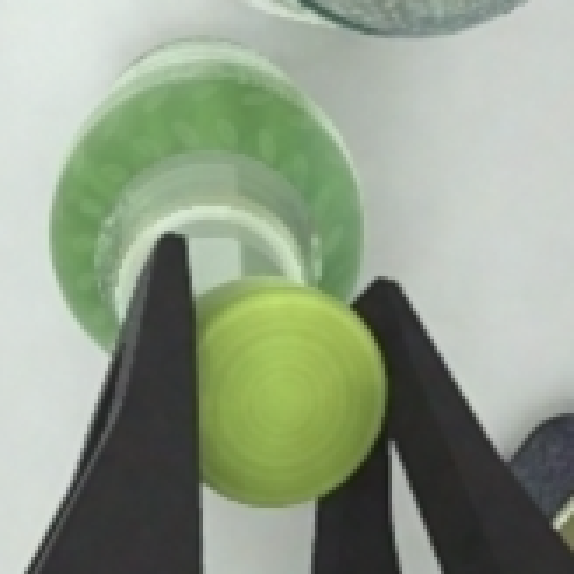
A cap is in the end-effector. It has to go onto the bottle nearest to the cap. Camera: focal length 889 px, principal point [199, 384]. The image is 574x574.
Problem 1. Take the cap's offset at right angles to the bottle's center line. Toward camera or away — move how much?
6.4 mm toward the camera.
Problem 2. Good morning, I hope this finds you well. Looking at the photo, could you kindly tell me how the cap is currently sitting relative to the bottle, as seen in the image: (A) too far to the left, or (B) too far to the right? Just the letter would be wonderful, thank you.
B
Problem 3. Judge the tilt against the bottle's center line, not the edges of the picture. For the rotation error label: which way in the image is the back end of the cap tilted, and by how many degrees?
Right, 13°
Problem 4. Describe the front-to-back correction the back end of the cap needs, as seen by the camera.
Leaning away from the camera
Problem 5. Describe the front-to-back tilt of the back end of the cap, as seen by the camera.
Leaning toward the camera
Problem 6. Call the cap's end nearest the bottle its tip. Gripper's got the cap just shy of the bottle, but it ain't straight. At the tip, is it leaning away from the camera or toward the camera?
Away
